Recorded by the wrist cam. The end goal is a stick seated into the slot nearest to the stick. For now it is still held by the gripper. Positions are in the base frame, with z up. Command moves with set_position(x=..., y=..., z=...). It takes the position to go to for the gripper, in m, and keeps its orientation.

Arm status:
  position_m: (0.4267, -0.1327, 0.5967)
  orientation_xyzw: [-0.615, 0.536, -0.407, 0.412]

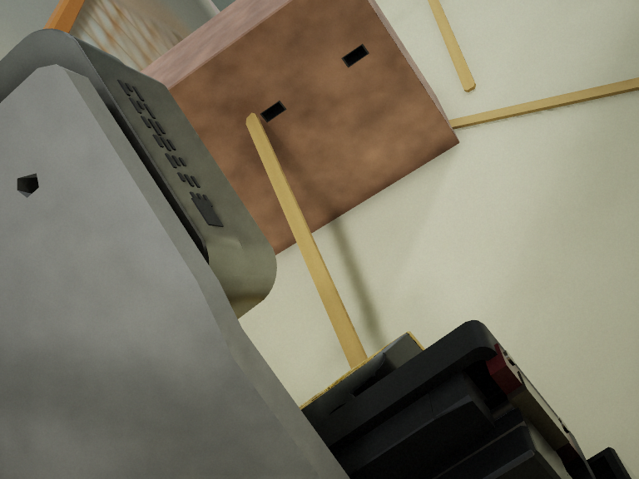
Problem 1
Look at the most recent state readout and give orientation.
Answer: [-0.615, 0.536, -0.407, 0.412]

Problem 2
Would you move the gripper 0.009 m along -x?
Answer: set_position(x=0.4177, y=-0.1327, z=0.5967)
